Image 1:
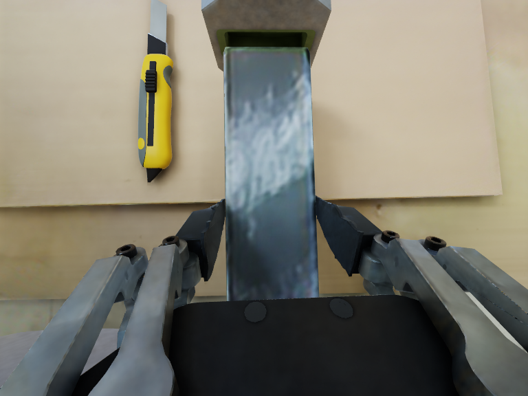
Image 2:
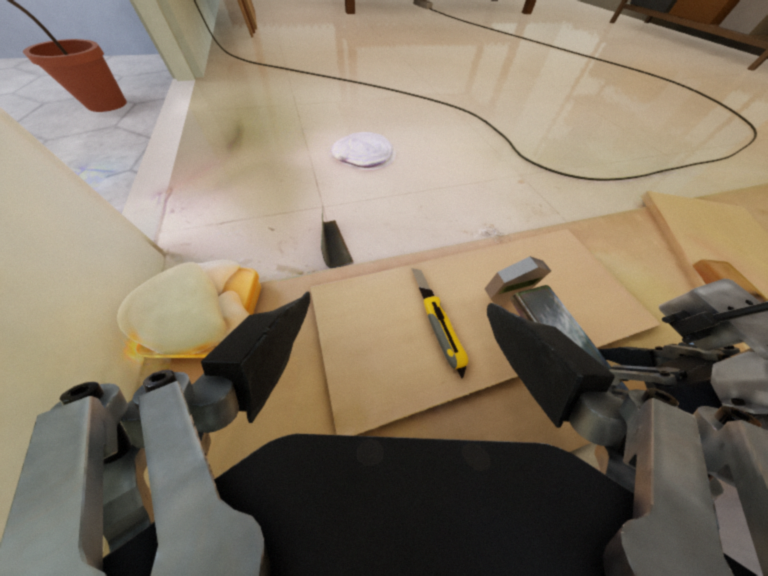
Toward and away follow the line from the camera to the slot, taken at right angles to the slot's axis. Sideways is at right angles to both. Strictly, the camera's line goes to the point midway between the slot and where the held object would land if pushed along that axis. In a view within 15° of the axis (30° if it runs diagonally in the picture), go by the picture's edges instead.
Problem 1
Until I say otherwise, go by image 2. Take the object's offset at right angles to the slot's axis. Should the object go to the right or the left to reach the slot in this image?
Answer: The left

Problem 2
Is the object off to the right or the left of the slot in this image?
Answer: The right

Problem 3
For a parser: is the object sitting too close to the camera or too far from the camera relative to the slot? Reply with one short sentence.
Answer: It is too close to the camera.

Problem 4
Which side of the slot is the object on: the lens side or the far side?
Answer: the lens side
